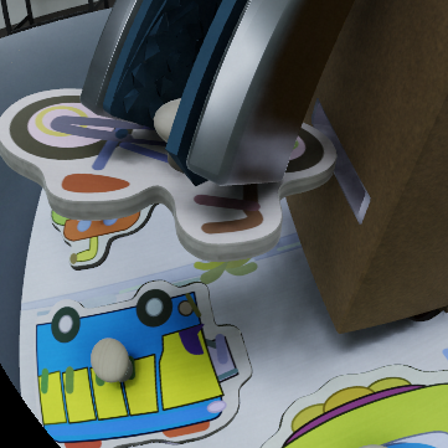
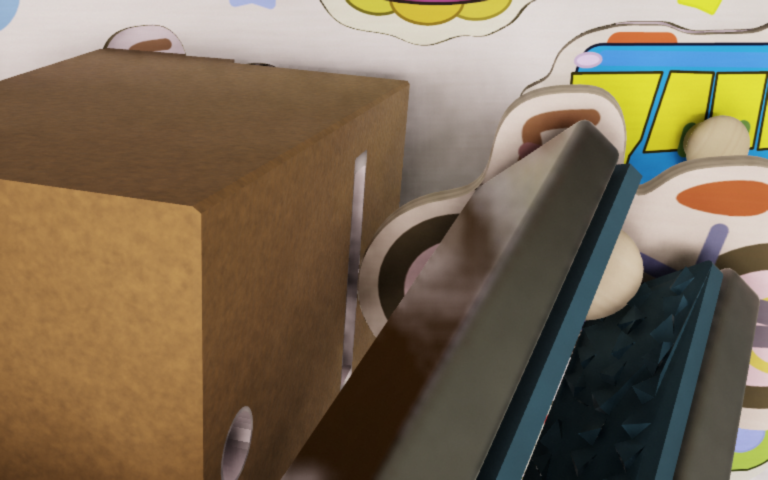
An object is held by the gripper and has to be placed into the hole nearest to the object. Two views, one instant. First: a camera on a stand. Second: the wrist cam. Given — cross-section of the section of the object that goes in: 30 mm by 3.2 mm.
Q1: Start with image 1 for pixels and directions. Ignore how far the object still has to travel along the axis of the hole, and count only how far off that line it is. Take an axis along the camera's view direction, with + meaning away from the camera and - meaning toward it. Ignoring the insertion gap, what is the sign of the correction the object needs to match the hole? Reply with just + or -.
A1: +
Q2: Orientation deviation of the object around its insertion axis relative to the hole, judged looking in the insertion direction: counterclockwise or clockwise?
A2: counterclockwise
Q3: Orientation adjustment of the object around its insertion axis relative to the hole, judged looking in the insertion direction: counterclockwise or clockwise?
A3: clockwise
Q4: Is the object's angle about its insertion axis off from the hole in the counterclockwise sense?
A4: Yes.
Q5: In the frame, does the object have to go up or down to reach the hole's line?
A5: It has to go down in the frame.
